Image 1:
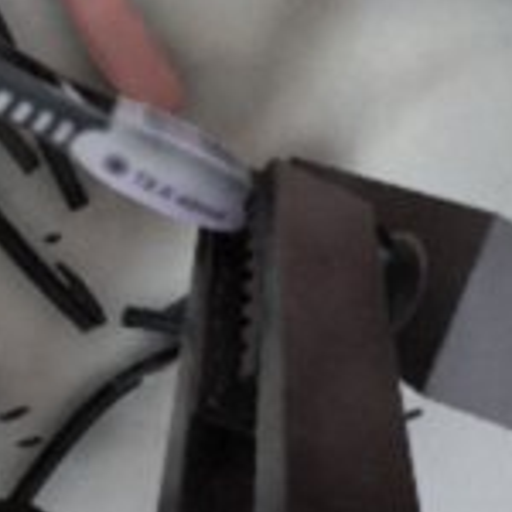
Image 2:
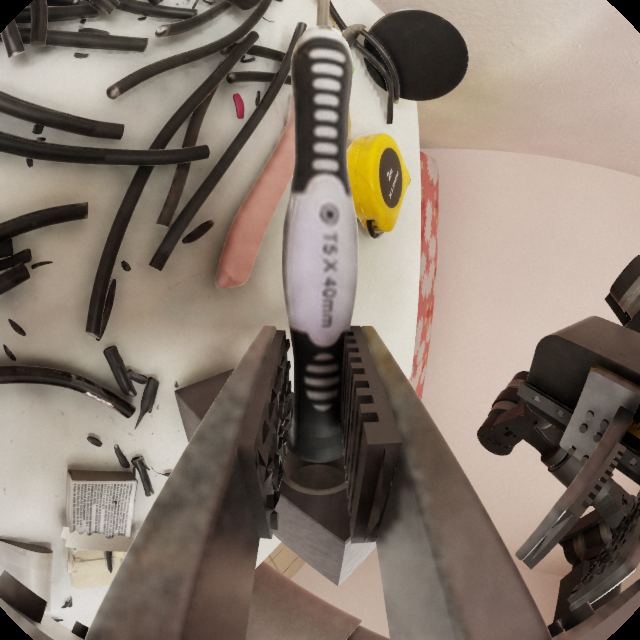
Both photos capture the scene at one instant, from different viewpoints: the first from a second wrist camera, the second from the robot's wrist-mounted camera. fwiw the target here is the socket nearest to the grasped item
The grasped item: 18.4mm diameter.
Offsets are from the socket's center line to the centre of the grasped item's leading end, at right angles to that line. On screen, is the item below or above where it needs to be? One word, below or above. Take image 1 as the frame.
above
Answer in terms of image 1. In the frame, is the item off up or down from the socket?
up
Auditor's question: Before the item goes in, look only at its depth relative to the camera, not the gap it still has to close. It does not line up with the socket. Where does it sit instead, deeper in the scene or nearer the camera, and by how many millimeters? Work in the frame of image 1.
Deeper in the scene, 2 mm
